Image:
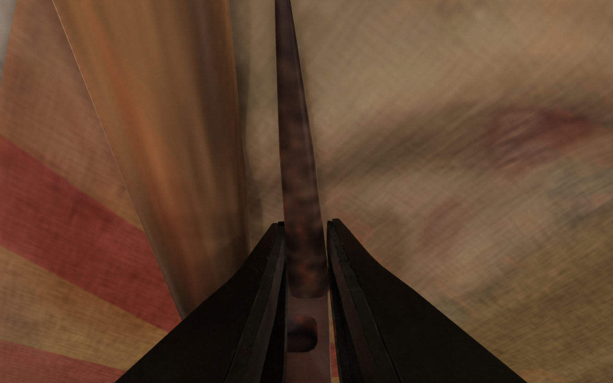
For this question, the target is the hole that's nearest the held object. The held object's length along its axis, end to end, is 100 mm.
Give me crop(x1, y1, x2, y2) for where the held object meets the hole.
crop(220, 93, 510, 383)
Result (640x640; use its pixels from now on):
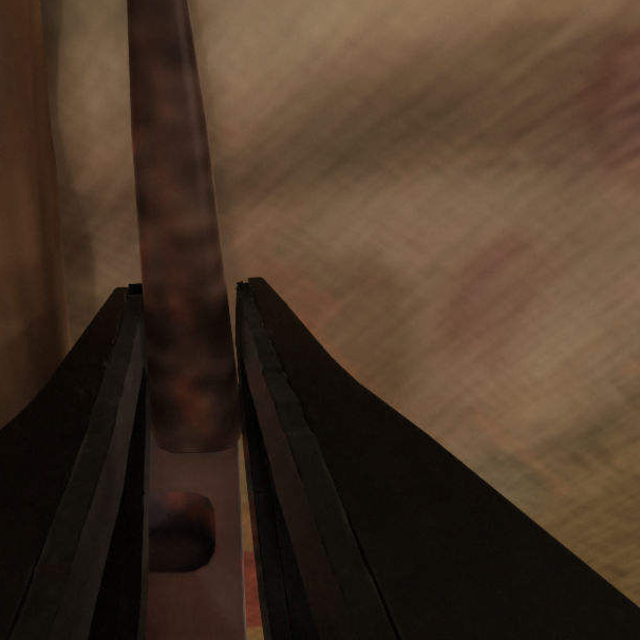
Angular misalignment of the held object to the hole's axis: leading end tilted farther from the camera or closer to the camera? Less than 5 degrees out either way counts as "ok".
closer
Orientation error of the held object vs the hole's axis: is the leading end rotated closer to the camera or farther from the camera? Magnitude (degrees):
7 degrees closer
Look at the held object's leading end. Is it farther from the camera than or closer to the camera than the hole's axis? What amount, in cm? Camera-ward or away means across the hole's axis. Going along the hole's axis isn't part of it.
0.21 cm closer
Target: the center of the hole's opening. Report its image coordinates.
(171, 529)
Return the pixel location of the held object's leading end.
(197, 422)
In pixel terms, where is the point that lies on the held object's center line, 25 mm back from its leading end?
(186, 304)
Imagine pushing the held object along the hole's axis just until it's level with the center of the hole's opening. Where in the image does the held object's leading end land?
(208, 533)
